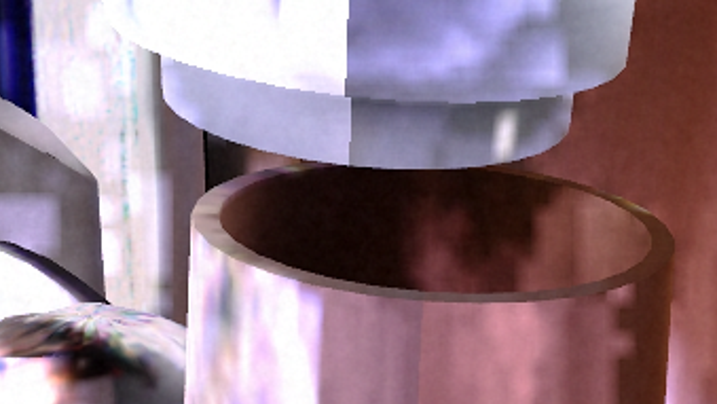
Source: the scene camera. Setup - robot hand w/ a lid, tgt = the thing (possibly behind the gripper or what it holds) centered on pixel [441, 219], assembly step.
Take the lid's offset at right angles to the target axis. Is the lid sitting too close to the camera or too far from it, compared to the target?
Too far

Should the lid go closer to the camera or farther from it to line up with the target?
Closer

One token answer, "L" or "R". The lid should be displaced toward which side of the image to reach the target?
R

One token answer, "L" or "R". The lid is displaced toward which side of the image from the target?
L

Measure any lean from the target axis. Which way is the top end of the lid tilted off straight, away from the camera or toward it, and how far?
Toward the camera, 5 degrees

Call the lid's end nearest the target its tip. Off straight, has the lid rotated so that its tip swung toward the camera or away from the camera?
Away from the camera

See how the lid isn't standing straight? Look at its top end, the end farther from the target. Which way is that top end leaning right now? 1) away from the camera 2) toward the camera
2
